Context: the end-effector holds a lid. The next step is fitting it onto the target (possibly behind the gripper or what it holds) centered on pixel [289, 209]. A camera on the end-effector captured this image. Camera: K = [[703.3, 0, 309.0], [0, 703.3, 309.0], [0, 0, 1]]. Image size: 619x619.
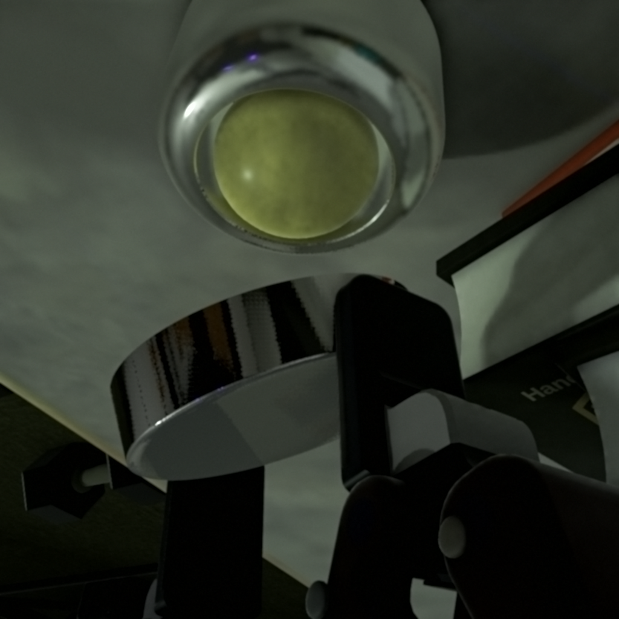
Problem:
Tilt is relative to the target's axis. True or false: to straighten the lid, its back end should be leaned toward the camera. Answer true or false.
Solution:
true
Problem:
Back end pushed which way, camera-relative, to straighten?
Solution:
Toward the camera.
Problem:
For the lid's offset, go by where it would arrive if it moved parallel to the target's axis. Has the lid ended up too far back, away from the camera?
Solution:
Yes
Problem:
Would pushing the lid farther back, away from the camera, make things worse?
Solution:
Yes
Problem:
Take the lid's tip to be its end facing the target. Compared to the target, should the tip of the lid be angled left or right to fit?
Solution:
Right.
